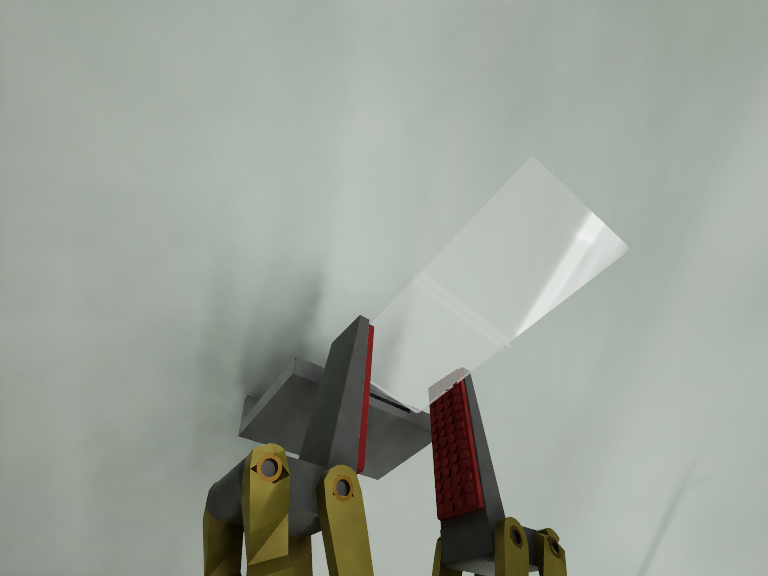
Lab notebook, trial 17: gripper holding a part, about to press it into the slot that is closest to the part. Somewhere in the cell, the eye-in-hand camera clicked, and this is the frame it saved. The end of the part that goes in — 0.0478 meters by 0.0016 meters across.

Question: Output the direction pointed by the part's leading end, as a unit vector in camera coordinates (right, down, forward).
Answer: [-0.61, 0.66, 0.44]

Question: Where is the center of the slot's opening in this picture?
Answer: (371, 394)

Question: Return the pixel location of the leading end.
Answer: (378, 387)

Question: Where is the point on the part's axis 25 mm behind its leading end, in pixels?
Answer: (412, 356)

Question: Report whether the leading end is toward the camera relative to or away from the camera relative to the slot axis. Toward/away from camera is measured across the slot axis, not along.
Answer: toward

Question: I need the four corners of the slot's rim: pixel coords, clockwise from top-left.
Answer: (328, 374), (410, 409), (410, 413), (327, 378)

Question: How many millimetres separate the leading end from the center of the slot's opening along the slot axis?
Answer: 7.4 mm

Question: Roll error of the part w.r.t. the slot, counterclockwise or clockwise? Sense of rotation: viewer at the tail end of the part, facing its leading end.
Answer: clockwise

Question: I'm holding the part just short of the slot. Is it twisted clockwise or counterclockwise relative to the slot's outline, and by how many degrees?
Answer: Clockwise, 11.8 degrees.

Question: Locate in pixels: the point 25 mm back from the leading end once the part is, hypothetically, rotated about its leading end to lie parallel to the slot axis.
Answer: (412, 356)

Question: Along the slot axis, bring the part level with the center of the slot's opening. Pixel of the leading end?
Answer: (369, 395)

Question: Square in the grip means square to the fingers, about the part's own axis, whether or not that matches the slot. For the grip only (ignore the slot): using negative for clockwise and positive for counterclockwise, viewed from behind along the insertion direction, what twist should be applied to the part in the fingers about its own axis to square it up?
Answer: 11.8°

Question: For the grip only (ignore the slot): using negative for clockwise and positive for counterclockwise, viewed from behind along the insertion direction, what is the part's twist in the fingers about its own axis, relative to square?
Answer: -11.8°

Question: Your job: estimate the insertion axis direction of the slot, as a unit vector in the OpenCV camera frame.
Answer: [-0.60, 0.66, 0.45]
